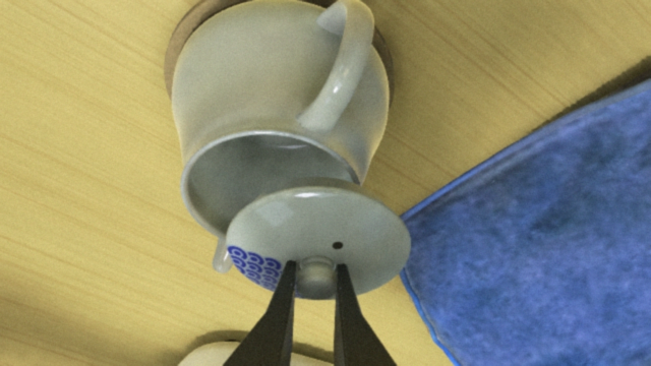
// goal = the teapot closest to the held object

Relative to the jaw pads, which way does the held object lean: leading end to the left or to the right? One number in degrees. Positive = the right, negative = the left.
0
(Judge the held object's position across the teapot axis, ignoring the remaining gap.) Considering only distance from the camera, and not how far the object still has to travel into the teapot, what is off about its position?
It is too far from the camera
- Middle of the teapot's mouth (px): (271, 198)
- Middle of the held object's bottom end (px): (319, 224)
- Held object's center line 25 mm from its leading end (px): (317, 283)
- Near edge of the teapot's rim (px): (273, 135)
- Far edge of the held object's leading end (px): (314, 265)
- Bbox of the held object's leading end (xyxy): [247, 174, 391, 265]
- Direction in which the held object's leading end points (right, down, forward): [0.02, -0.74, 0.68]
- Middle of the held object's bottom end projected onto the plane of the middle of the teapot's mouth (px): (319, 222)
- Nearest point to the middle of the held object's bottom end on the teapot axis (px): (271, 200)
